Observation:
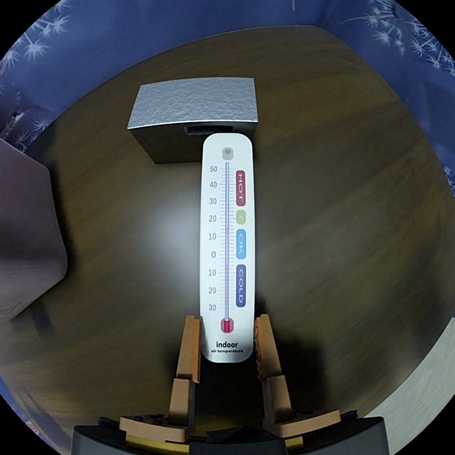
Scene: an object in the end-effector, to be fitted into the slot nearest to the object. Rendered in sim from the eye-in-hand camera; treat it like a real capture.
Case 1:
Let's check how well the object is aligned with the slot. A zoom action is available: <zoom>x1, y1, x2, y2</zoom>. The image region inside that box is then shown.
<zoom>100, 100, 320, 320</zoom>
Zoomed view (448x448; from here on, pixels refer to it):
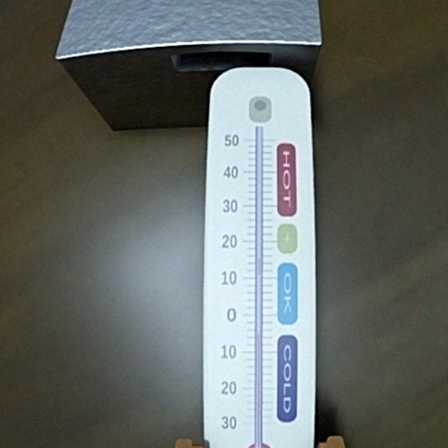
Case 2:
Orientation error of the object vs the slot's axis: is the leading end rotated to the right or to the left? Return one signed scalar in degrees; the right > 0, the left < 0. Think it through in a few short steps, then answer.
Leading end at x=260, y=73
50 mm back along its center line: x=259, y=221
If it were straight, that would be at x=259, y=221
The difference has a component of 0.9 px to the right
At about 3.49 px/mm, that's 0.9 / 3.49 = 0.3 mm
Its rear end leans asin(0.3 / 50) = 0° that way
Final answer: 0
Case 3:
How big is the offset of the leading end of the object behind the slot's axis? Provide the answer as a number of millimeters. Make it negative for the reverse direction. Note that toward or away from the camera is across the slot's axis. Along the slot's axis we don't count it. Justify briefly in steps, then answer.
Leading end at x=260, y=73, slot at x=222, y=60
Gap along the axis ≈ 2.8 mm
Pushed straight in, it lands at x=260, y=66
Its miss has a component of 5.0 px away from the viewer
Scale that way ≈ 1.71 px/mm
Offset = 5.0 / 1.71 = 2.9 mm
Final answer: +2.9
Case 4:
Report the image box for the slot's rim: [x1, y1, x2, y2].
[171, 51, 272, 71]
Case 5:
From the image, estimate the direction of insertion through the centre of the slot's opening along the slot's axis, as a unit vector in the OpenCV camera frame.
[0.01, -0.99, 0.12]
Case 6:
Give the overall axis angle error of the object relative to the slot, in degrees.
0°
